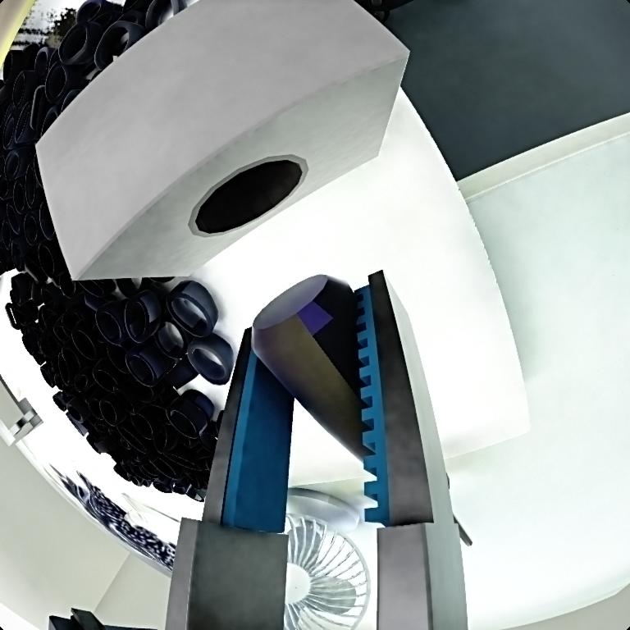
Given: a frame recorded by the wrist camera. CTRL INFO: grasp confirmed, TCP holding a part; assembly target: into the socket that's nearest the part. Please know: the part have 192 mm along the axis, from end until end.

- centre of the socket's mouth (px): (250, 199)
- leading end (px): (287, 299)
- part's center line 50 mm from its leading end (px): (386, 433)
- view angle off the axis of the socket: 69°
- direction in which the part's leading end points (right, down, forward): [-0.54, -0.77, -0.35]
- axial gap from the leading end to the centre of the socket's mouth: 25 mm
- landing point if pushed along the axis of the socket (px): (231, 204)
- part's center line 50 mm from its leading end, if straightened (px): (393, 469)
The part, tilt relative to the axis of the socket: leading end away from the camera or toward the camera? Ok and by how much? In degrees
toward, 17°
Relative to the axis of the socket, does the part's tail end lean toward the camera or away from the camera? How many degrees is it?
away, 17°
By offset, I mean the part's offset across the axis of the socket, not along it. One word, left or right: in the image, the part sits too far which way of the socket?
left
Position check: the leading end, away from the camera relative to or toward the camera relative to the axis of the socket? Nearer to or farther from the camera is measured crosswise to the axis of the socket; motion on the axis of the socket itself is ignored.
toward
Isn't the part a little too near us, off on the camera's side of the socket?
Yes
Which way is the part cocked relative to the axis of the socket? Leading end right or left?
left
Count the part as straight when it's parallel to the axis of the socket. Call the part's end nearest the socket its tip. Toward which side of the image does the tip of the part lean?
Left
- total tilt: 17°
